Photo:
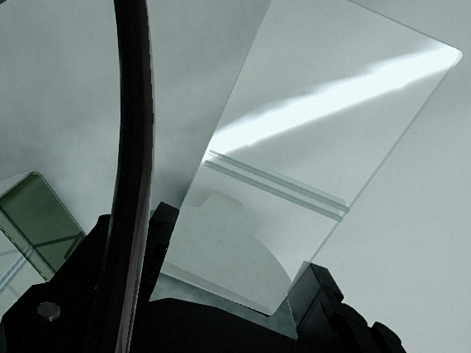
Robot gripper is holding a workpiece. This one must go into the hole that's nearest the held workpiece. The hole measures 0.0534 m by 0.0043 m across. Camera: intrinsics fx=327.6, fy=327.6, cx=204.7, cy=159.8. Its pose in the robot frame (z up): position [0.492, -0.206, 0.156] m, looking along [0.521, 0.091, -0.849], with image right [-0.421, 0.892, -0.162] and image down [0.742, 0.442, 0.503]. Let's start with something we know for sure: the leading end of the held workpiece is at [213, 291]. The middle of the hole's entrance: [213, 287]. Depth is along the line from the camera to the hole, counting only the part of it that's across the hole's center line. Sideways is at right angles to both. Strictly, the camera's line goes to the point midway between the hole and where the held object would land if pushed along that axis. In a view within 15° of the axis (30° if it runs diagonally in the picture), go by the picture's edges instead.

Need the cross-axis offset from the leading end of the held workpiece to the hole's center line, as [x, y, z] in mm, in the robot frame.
[0.0, 1.3, -5.1]
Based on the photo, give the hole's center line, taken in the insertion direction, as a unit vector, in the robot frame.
[1.00, 0.00, 0.00]
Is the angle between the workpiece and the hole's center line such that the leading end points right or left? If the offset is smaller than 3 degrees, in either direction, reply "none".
right
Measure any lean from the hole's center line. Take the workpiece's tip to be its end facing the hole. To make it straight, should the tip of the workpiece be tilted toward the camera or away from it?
The tip should be tilted 3° away from the camera.
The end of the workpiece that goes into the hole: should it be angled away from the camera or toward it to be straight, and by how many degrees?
Away from the camera, 3°
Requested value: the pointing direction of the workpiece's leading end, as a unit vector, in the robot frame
[0.99, 0.08, 0.10]
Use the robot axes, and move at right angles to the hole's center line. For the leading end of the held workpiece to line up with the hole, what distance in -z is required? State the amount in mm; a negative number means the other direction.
5
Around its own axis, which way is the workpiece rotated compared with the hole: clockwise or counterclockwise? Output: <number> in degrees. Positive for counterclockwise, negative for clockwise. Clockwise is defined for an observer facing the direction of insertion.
-1
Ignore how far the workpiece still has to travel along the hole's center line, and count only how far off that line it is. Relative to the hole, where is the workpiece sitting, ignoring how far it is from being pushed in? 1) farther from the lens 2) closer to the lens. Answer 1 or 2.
2
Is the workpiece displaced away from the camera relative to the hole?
No
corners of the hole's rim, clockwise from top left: [157, 257], [269, 308], [269, 317], [154, 265]
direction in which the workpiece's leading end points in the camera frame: [-0.36, 0.82, 0.44]
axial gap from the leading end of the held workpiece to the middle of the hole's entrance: 4 mm
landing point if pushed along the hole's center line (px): [209, 296]
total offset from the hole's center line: 5 mm
